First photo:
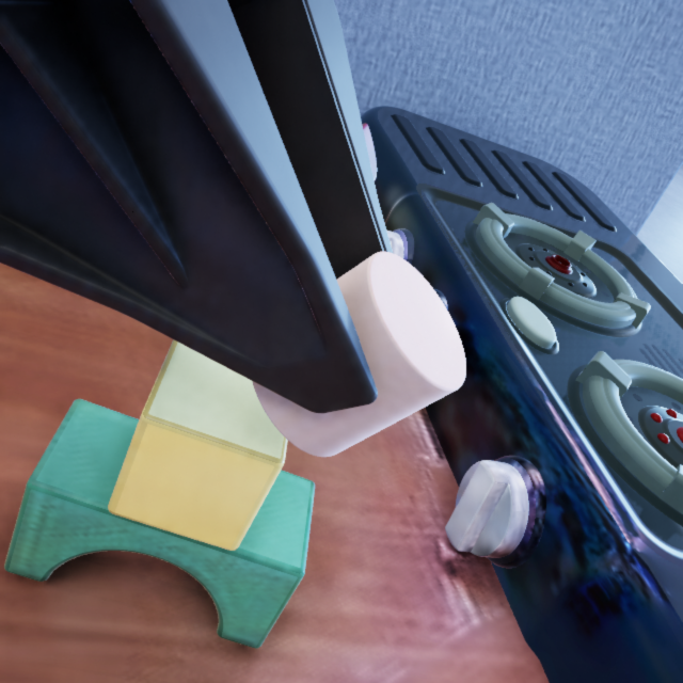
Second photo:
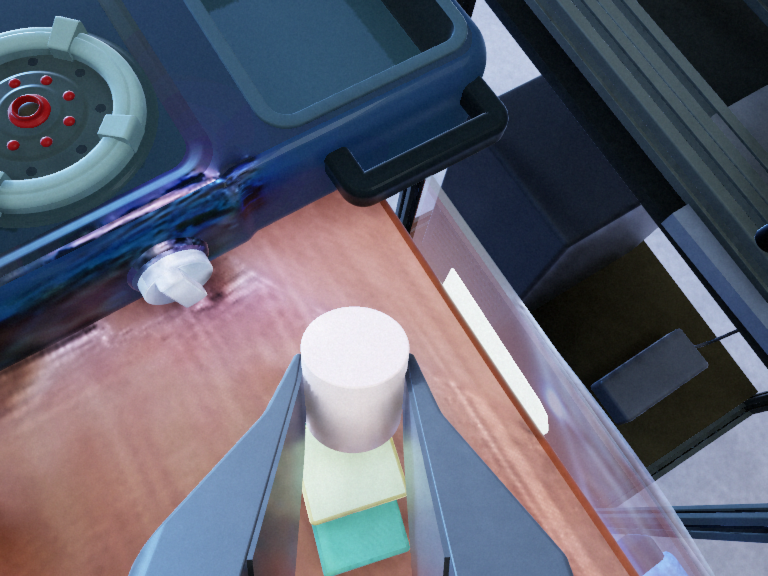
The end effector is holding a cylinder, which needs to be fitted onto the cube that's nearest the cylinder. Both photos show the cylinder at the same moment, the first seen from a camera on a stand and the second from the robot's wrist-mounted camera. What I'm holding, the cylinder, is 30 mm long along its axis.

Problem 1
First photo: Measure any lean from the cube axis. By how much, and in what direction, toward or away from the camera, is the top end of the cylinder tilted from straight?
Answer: 4° toward the camera

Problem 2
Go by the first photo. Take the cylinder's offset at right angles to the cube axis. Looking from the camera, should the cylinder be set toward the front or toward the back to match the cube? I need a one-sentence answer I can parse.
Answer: It should be set toward the back.

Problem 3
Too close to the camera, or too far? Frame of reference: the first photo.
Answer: Too close.

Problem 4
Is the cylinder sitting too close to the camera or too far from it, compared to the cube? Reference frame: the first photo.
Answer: Too close

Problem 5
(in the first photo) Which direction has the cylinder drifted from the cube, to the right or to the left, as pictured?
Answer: It has drifted to the right.

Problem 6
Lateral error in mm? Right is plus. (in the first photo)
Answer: 13.4 mm

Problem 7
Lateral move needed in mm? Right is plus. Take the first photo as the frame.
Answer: -13.4 mm

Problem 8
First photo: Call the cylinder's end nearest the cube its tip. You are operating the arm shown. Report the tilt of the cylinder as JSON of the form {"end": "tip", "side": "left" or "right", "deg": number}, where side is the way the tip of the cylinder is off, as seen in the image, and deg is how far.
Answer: {"end": "tip", "side": "left", "deg": 26}
